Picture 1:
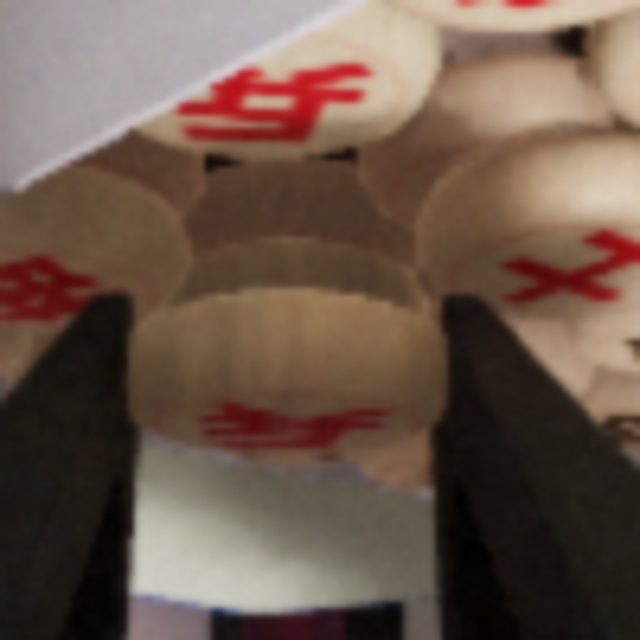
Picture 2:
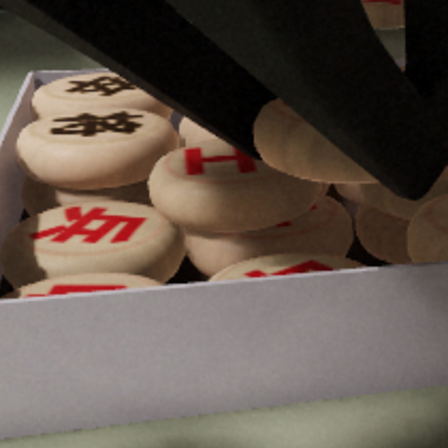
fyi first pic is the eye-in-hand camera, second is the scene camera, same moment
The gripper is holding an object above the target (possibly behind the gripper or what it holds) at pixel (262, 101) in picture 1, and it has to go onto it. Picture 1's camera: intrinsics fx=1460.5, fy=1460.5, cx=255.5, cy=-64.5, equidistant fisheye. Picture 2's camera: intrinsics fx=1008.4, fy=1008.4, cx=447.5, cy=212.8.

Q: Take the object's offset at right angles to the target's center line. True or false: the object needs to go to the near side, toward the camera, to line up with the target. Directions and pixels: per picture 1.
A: True
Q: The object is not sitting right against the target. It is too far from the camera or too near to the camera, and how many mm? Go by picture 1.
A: Too far from the camera, by 15 mm.
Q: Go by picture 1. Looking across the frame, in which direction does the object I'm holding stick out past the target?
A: To the right.
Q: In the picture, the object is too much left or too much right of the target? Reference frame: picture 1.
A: Too much right
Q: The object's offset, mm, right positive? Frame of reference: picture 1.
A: 2 mm
